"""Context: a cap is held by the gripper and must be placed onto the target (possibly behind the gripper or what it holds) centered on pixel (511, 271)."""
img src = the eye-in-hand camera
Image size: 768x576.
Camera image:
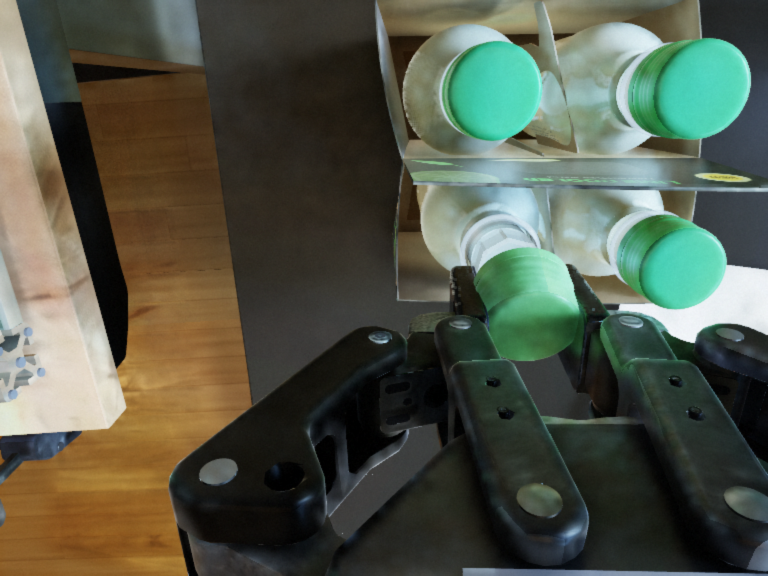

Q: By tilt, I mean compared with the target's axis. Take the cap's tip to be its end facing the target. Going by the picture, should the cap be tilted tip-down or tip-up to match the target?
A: tip-down

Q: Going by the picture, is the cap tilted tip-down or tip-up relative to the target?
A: tip-up

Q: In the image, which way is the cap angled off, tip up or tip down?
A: Tip up
